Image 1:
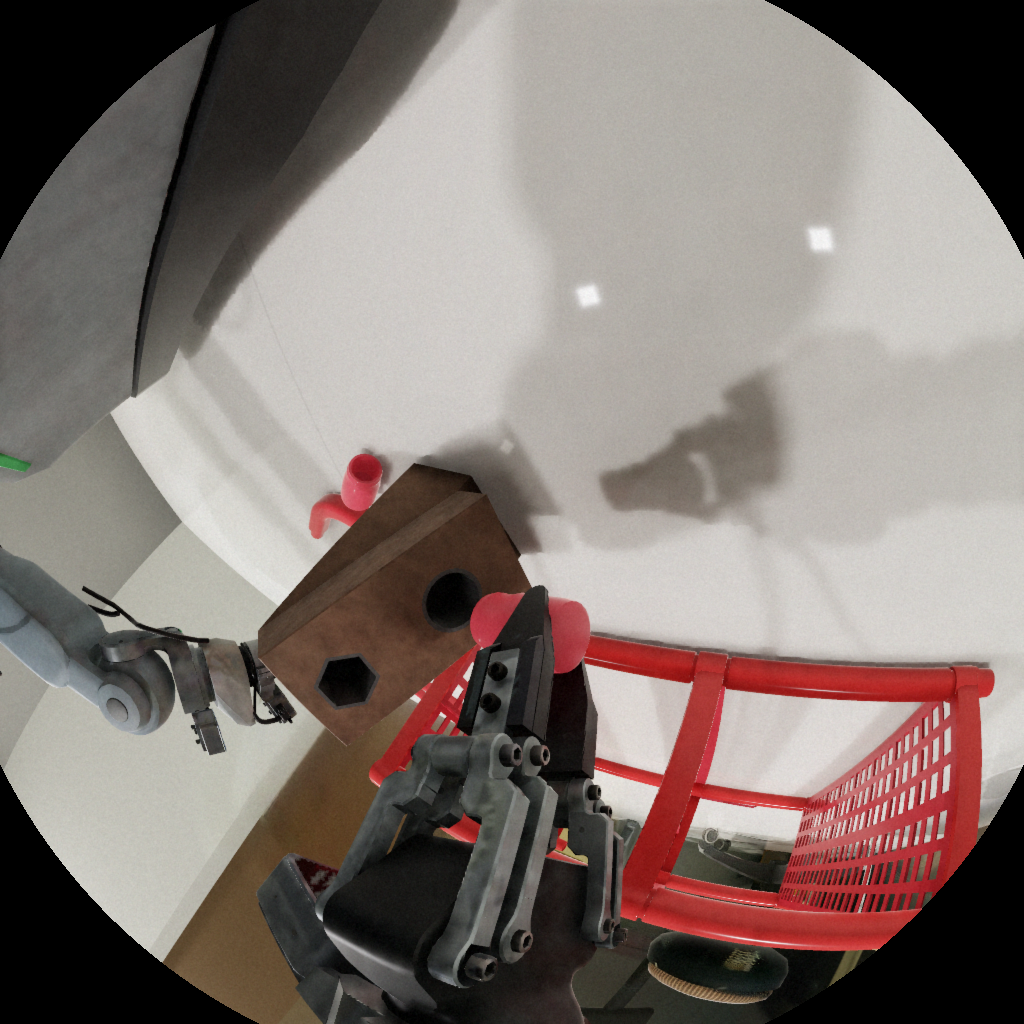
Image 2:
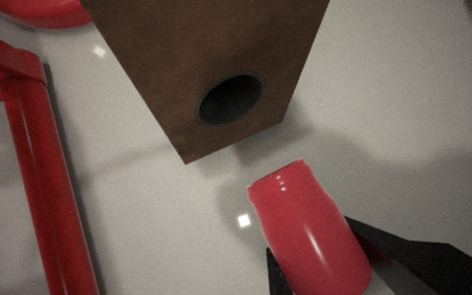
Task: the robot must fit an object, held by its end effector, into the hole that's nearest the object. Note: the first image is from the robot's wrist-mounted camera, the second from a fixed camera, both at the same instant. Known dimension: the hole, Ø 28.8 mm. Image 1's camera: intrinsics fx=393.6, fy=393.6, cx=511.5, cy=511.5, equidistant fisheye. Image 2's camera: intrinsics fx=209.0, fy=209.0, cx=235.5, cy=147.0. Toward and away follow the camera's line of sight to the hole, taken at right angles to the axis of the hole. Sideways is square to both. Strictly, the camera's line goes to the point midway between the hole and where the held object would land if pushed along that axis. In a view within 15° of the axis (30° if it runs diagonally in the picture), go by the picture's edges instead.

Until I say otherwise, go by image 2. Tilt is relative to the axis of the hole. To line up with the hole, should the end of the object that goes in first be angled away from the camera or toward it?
away

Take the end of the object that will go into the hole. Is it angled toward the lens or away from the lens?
Toward the lens

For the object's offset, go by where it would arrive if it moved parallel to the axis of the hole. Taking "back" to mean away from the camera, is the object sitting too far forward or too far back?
too far back

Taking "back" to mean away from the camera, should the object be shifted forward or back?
forward

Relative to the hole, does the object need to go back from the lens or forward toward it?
Forward toward the lens, 1.9 mm.
